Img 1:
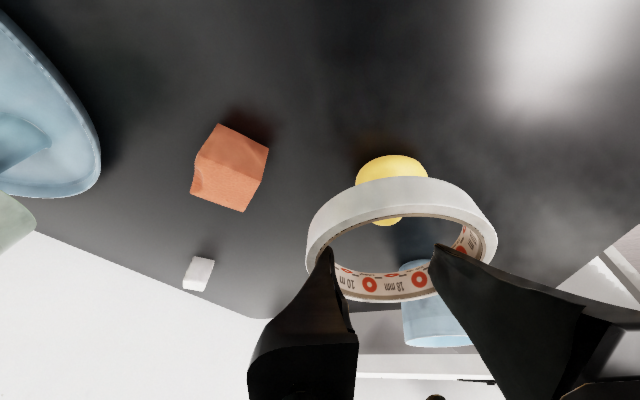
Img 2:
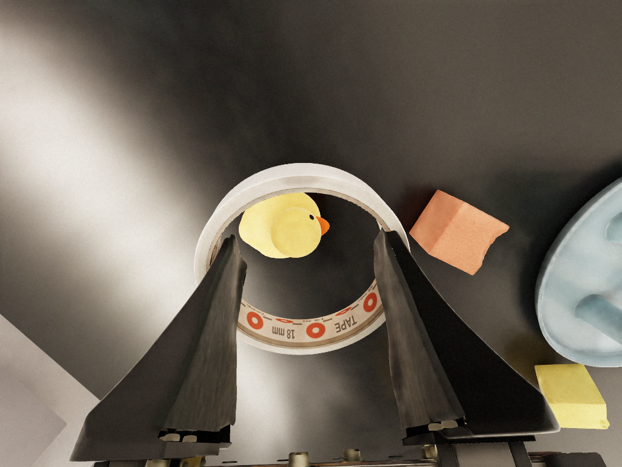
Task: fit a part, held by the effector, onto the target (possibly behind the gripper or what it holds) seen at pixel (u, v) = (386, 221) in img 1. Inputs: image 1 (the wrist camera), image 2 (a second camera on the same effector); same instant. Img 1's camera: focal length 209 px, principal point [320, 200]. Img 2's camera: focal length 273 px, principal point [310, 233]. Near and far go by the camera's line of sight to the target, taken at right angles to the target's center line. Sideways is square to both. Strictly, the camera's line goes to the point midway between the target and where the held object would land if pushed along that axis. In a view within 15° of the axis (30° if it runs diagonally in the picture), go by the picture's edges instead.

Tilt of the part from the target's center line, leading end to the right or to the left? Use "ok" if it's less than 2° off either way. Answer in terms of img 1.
ok

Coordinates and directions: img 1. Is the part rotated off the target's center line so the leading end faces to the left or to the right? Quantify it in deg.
1.4° left

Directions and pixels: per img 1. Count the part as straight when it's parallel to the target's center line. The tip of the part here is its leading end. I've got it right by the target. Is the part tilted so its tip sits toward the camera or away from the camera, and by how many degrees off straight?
Tip away from the camera, 5.6°

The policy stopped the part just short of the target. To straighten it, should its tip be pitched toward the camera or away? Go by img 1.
Its tip should be pitched toward the camera.

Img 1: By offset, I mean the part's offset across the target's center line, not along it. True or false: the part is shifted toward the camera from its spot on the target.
True

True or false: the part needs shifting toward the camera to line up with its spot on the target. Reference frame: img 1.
False

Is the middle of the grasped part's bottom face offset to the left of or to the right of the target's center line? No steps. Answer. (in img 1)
left

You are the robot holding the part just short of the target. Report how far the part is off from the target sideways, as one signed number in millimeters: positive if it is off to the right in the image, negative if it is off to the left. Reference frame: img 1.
-2.3 mm

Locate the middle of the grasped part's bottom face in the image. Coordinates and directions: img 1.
[386, 238]

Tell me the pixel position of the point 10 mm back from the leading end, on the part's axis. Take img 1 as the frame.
[390, 254]

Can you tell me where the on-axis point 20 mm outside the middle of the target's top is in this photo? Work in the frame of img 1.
[393, 250]

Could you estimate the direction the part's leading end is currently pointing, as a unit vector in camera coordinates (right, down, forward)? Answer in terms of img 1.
[0.03, -0.68, 0.74]

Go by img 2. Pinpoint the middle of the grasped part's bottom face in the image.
[303, 257]

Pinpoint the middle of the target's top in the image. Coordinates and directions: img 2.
[295, 241]

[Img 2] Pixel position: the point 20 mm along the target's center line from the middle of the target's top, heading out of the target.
[295, 259]

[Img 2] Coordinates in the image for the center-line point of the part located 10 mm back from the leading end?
[304, 270]

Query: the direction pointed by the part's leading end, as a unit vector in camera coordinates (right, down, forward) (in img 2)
[-0.08, -0.45, 0.89]

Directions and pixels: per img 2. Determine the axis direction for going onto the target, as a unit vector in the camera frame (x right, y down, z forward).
[-0.06, -0.36, 0.93]

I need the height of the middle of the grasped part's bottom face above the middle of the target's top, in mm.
14.2

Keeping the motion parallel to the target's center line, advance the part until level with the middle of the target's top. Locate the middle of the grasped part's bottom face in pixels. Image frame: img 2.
[302, 245]

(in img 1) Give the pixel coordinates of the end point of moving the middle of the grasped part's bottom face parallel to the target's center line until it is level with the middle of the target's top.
[382, 218]
